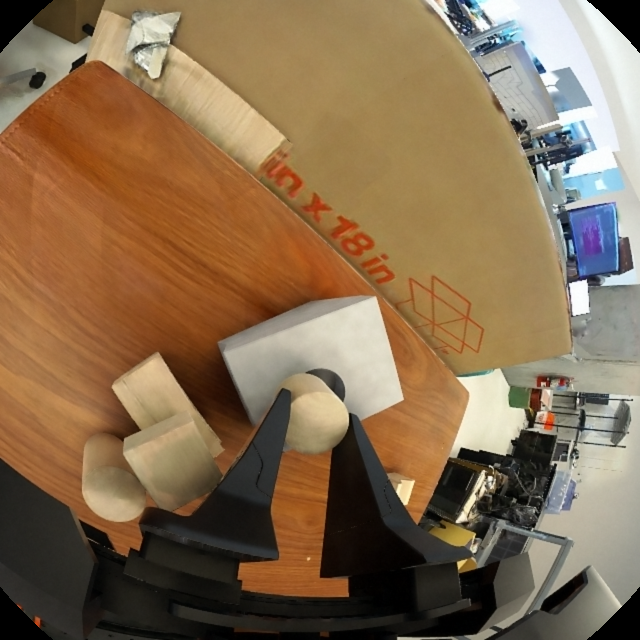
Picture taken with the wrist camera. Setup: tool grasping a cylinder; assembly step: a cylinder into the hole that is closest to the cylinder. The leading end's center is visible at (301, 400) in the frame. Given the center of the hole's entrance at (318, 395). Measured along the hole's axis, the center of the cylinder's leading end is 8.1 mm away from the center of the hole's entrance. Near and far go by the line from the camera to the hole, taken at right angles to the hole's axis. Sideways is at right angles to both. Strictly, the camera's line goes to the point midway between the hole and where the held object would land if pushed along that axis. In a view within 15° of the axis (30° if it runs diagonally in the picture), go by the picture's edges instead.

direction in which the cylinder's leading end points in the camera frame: [-0.26, -0.07, 0.96]
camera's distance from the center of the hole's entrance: 15.7 cm
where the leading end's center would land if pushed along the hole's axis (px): (299, 395)
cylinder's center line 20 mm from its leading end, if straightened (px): (310, 416)

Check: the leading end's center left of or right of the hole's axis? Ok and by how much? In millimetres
9.1 mm left

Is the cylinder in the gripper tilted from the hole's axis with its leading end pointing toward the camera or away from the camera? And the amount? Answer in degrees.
1° away

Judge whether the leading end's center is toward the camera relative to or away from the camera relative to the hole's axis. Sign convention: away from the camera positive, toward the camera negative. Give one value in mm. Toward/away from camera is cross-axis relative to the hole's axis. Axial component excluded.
-5.7

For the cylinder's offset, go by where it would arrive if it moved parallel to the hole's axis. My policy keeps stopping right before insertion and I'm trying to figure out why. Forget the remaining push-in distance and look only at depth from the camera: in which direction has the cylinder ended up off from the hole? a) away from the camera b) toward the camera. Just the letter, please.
b
